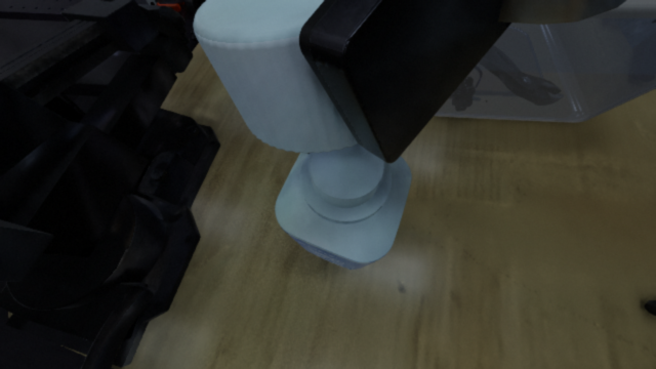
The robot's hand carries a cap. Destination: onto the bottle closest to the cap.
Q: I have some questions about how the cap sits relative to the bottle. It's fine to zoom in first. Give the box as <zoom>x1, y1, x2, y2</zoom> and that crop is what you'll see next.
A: <zoom>190, 0, 500, 310</zoom>
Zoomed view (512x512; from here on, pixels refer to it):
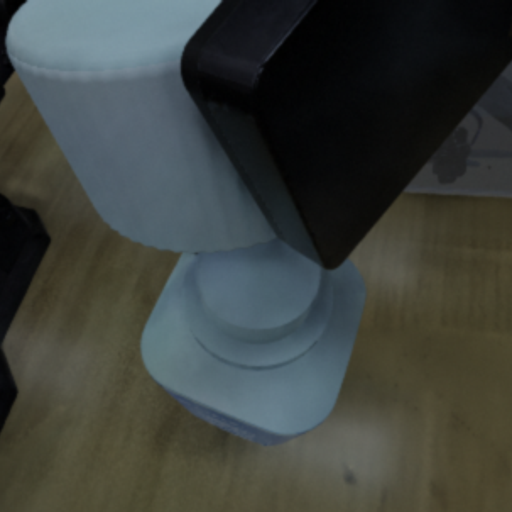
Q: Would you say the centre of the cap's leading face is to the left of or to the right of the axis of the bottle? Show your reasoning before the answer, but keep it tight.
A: Leading end at (226, 149), bottle at (257, 270)
Gap along the axis ≈ 33.8 mm
Pushed straight on, it lands at (233, 264)
Its miss has a component of 23.9 px to the left
Scale that way ≈ 4.4 px/mm
Offset = 23.9 / 4.4 = 5.4 mm
Answer: left
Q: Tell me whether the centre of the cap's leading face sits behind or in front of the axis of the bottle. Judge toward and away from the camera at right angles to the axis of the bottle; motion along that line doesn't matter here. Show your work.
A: Leading end at (226, 149), bottle at (257, 270)
Gap along the axis ≈ 33.8 mm
Pushed straight on, it lands at (233, 264)
Its miss has a component of 6.4 px away from the viewer
Scale that way ≈ 3.89 px/mm
Offset = 6.4 / 3.89 = 1.6 mm
Answer: behind
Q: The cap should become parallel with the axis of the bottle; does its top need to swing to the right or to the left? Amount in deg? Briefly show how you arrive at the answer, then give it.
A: Leading end at (226, 149)
10 mm back along its center line: (211, 76)
If it were straight, that would be at (222, 85)
The difference has a component of 11.4 px to the left
At about 8.23 px/mm, that's 11.4 / 8.23 = 1.4 mm
Its top leans asin(1.4 / 10) = 8° that way, so its leading end points to the right
Answer: 8° right
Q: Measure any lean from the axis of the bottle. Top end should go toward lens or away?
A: toward
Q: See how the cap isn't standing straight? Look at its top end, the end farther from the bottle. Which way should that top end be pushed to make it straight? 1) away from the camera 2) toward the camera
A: 2
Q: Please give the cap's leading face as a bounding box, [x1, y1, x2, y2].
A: [93, 78, 376, 255]
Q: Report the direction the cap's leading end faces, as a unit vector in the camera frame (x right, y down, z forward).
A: [0.18, 0.57, 0.80]
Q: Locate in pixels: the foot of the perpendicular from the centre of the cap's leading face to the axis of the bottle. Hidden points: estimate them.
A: (264, 157)
